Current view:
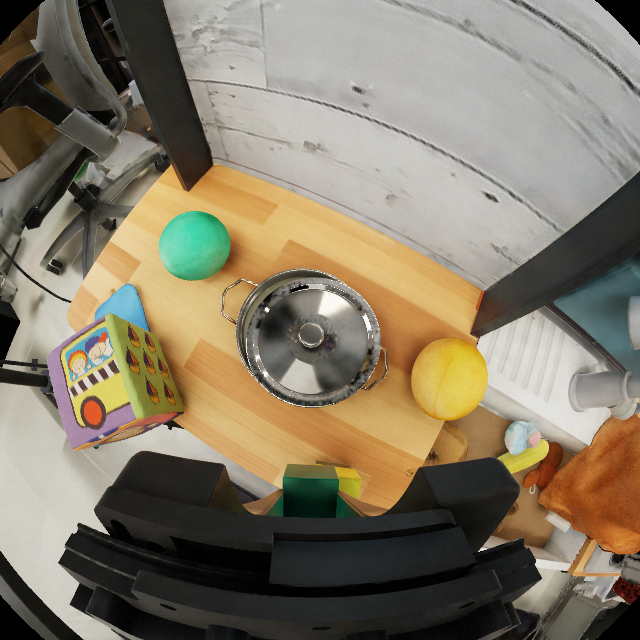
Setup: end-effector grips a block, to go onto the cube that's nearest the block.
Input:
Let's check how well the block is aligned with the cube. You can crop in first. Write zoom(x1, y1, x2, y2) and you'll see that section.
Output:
zoom(230, 400, 410, 580)
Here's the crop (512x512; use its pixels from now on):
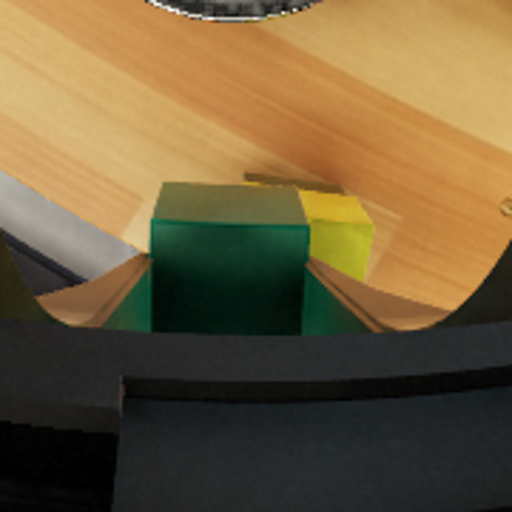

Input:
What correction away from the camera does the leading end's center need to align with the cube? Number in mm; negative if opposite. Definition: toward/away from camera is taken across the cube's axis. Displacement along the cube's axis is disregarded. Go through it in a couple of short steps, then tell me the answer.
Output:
Leading end at [227, 245], cube at [298, 278]
Gap along the axis ≈ 4.0 mm
Pushed straight on, it lands at [227, 240]
Its miss has a component of 44.2 px nearer to the camera
Scale that way ≈ 4.06 px/mm
Offset = 44.2 / 4.06 = 10.9 mm
=> 10.9

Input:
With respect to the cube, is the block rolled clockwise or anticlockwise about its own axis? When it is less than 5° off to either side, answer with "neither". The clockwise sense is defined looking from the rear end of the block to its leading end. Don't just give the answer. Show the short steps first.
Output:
Across its leading end, its midline runs from [159, 241] to [295, 247]
Matched to the cube, that would run from [160, 233] to [294, 255]
So it's rolled about 7° anticlockwise
=> Anticlockwise

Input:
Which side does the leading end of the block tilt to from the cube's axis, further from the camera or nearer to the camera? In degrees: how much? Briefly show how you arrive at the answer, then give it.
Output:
If it were straight, the block would be seen about 18° from end-on
It's seen about 19° from end-on
Its rear end leans 19 - 18 = 1° further from the camera, so its leading end points nearer to the camera
=> 1° nearer

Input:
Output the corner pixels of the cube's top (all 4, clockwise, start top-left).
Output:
[243, 208], [376, 225], [351, 342], [220, 326]

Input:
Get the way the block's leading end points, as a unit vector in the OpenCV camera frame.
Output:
[-0.03, 0.23, 0.97]

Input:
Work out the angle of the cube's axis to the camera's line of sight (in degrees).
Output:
21

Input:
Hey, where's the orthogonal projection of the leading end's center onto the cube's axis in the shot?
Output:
[299, 284]
